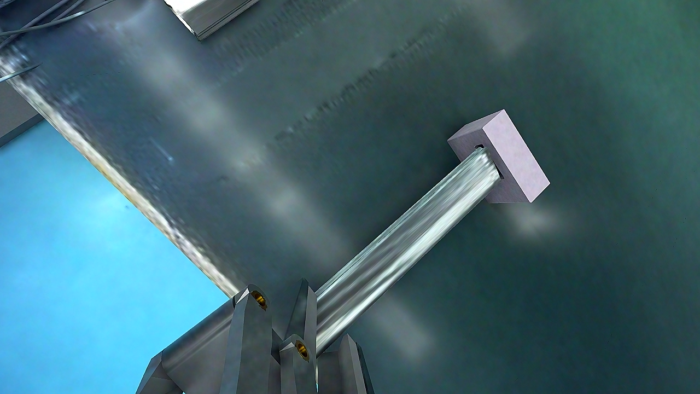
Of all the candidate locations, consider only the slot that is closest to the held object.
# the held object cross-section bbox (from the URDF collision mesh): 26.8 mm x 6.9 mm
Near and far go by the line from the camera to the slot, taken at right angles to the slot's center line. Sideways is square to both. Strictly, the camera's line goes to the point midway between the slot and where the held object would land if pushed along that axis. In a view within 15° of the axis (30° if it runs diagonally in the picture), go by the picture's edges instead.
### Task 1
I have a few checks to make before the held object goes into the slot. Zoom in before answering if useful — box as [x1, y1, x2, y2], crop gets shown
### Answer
[350, 110, 520, 280]
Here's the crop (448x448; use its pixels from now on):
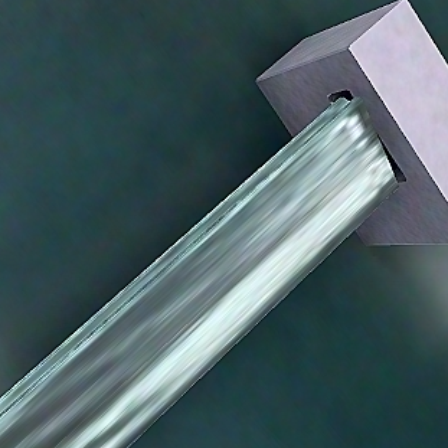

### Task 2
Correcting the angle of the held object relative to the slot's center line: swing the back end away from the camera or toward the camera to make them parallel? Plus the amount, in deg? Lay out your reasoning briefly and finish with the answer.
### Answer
If it were straight, the held object would be seen about 53° from end-on
It's seen about 52° from end-on
Its back end leans 53 - 52 = 1° toward the camera, so its leading end points away from the camera
So: away, 1 deg

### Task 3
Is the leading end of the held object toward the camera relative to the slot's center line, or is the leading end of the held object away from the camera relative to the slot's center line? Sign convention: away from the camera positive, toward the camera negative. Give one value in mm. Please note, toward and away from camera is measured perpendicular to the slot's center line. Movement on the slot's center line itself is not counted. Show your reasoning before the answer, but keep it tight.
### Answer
Leading end at (369, 143), slot at (366, 138)
Gap along the axis ≈ 3.1 mm
Pushed straight in, it lands at (377, 135)
Its miss has a component of 8.9 px toward the camera
Scale that way ≈ 2.65 px/mm
Offset = 8.9 / 2.65 = 3.4 mm
So: -3.4

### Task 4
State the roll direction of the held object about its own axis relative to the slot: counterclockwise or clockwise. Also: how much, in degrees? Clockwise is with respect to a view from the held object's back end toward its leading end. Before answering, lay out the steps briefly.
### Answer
Across its leading end, its midline runs from (349, 97) to (388, 187)
Matched to the slot, that would run from (340, 98) to (397, 187)
So it's rolled about 12° clockwise
So: clockwise, 12 deg

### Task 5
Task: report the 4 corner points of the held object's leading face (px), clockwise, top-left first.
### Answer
(337, 97), (361, 96), (400, 188), (376, 186)

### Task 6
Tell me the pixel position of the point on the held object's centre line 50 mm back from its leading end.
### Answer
(230, 271)

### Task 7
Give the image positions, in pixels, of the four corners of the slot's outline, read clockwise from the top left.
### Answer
(325, 95), (348, 89), (408, 181), (383, 184)

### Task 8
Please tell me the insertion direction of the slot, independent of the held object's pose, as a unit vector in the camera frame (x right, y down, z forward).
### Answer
[0.75, -0.61, 0.24]

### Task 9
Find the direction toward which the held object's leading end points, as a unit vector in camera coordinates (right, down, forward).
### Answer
[0.75, -0.61, 0.25]
